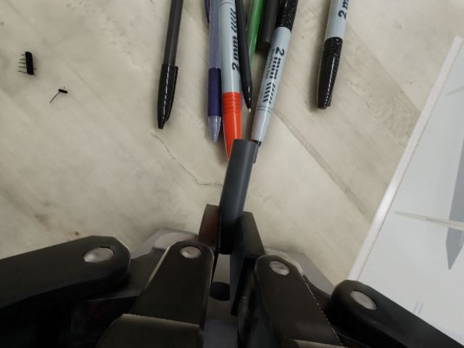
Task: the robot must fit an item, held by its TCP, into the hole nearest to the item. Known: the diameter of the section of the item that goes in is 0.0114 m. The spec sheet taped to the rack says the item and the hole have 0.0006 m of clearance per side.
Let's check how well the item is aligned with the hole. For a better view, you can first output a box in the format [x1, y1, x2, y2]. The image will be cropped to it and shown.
[130, 150, 310, 330]
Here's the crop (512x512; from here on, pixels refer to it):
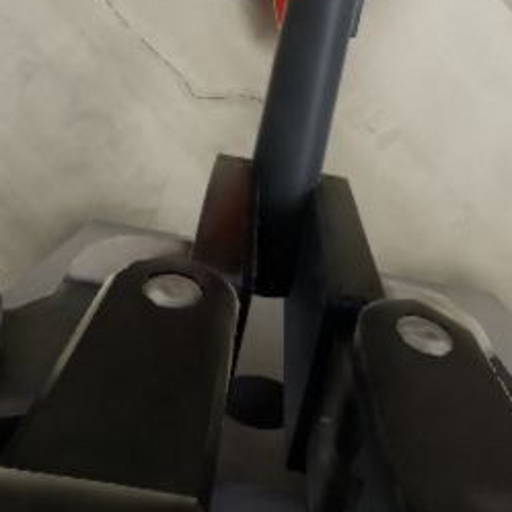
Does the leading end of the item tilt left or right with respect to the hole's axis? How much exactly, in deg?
Left, 1.3 degrees
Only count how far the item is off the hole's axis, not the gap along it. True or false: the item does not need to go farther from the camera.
True
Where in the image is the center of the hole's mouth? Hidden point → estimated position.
(259, 400)
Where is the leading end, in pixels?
(261, 282)
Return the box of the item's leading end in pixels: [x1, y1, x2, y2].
[226, 267, 296, 299]
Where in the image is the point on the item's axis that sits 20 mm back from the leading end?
(288, 159)
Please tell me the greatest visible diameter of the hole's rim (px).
85 px
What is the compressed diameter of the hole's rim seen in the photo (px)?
52 px
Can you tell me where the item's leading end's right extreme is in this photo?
(296, 290)
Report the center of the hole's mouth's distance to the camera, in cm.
9.6 cm
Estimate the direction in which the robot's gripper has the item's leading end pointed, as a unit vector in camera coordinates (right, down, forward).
[-0.21, 0.98, 0.00]
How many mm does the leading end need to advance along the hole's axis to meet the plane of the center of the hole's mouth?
15.3 mm
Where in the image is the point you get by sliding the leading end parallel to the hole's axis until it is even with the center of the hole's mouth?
(244, 376)
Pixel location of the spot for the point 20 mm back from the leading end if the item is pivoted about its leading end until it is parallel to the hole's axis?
(285, 159)
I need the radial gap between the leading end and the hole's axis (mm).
5.9 mm
